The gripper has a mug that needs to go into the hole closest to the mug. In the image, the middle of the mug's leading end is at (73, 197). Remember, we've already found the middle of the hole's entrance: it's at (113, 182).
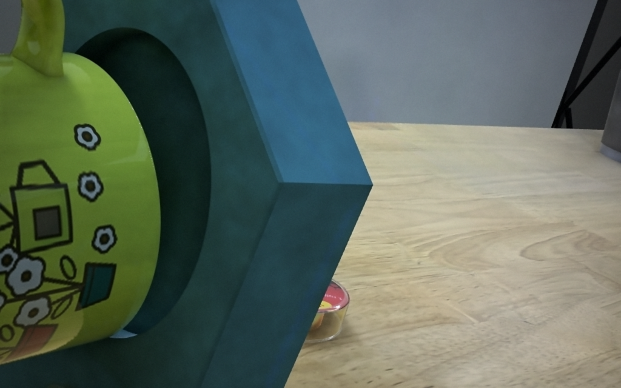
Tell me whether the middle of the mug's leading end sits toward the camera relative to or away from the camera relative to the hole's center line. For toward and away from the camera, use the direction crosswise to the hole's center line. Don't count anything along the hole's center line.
away
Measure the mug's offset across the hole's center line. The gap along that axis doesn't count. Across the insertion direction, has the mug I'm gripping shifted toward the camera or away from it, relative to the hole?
It has shifted away from the camera.
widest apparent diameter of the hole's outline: 310 px
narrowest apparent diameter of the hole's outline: 178 px
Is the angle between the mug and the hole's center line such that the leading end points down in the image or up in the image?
up
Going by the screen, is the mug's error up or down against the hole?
The error is down on the screen.
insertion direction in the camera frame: [0.72, 0.01, 0.70]
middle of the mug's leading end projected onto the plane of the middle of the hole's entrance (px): (89, 197)
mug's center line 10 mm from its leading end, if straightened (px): (43, 196)
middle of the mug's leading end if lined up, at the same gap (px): (96, 182)
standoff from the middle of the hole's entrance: 6 mm
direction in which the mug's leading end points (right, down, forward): [0.70, -0.12, 0.70]
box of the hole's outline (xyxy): [32, 28, 211, 337]
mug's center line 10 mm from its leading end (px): (43, 201)
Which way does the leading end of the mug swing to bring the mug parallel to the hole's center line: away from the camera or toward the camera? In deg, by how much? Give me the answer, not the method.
1° toward
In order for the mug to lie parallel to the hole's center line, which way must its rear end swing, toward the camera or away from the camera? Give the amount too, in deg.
1° away
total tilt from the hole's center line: 8°
